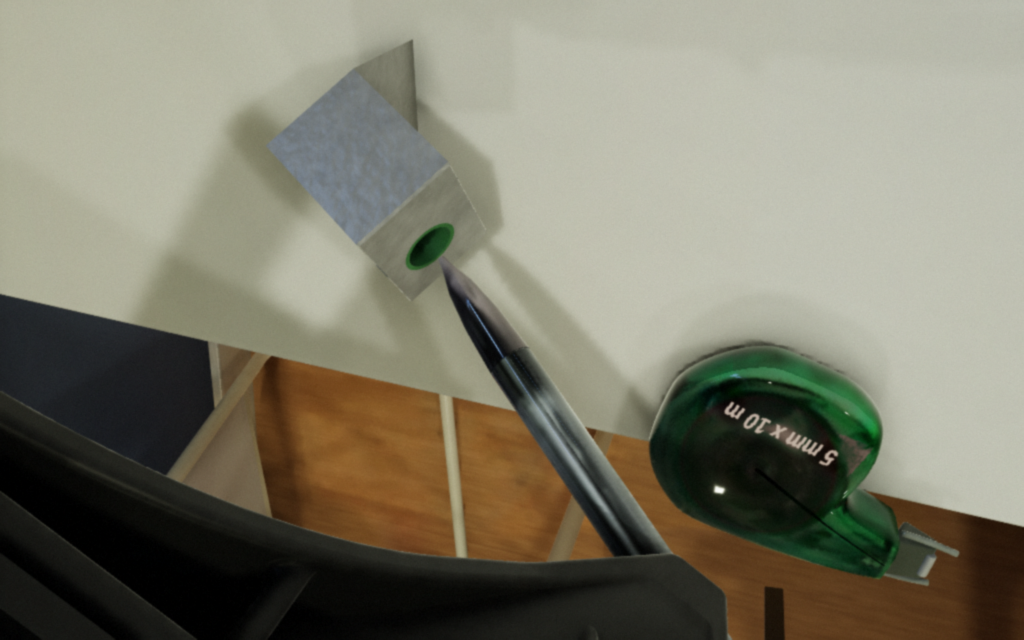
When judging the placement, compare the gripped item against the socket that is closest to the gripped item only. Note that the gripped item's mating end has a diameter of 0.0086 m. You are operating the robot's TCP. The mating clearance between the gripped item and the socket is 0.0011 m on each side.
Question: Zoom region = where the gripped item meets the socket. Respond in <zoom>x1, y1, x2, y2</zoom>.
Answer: <zoom>370, 180, 620, 430</zoom>
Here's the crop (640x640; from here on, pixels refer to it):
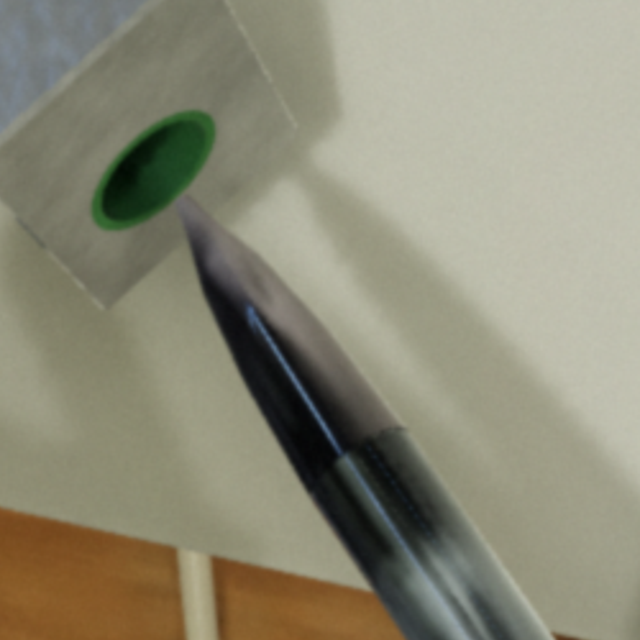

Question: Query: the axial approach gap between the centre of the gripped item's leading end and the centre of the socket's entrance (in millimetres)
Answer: 5.4

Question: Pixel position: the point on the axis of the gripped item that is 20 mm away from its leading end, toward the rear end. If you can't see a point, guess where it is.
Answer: (316, 396)

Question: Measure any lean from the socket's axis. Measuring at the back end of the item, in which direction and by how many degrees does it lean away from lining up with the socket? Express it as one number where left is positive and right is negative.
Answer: +8°

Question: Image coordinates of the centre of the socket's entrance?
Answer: (154, 171)

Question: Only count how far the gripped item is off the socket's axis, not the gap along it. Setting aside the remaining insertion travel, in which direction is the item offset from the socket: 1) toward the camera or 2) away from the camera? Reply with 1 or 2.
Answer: 1

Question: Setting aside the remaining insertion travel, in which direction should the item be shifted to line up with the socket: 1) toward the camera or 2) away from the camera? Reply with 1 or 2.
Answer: 2

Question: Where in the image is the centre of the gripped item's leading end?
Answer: (181, 200)

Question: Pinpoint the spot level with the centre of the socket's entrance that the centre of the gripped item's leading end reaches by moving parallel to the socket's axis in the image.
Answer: (139, 155)

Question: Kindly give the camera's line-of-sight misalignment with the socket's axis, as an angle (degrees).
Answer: 63

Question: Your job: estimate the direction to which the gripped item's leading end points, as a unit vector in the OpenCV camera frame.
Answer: [-0.54, -0.77, 0.34]

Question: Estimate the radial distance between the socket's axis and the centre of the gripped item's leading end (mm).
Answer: 3.8
